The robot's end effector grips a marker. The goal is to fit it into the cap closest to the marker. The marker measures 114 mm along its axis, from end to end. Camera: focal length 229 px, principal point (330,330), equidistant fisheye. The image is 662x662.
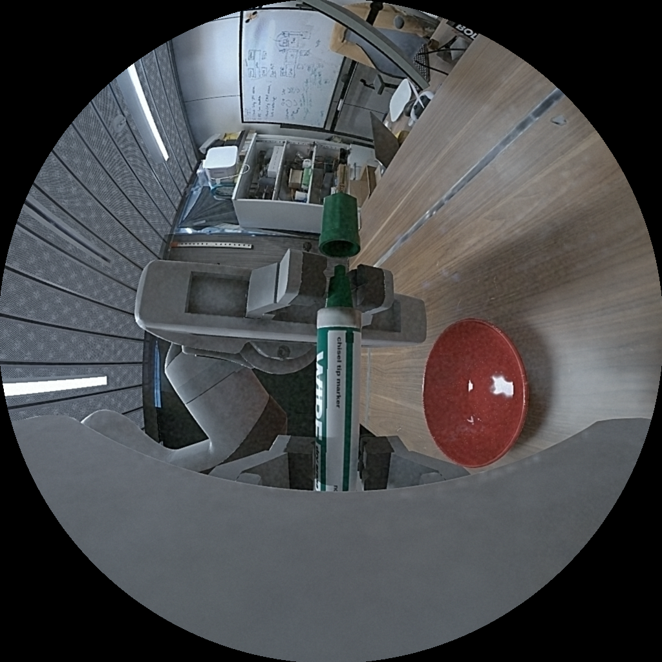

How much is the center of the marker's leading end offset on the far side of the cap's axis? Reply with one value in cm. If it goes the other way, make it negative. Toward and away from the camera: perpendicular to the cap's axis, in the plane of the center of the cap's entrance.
-0.23

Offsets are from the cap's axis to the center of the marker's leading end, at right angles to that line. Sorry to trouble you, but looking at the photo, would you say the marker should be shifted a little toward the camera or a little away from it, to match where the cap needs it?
away

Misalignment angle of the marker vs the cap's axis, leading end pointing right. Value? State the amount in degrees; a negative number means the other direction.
-1

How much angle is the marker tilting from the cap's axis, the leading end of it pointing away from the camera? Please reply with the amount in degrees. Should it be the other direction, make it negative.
-1

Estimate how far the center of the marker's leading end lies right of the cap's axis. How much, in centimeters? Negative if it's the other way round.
0.02

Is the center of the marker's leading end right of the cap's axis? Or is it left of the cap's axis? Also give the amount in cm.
Right, 0.02 cm

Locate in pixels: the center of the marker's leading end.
(339,262)

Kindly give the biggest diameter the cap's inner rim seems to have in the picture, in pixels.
35 px

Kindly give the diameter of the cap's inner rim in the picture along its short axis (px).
17 px

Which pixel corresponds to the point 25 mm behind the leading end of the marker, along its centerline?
(339,324)

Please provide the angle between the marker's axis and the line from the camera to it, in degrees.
66°

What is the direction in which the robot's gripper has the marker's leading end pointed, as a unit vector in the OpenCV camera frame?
[0.02, -0.99, 0.12]

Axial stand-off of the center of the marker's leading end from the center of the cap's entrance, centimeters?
0.76 cm

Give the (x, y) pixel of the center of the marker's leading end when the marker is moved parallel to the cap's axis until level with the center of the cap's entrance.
(340,246)
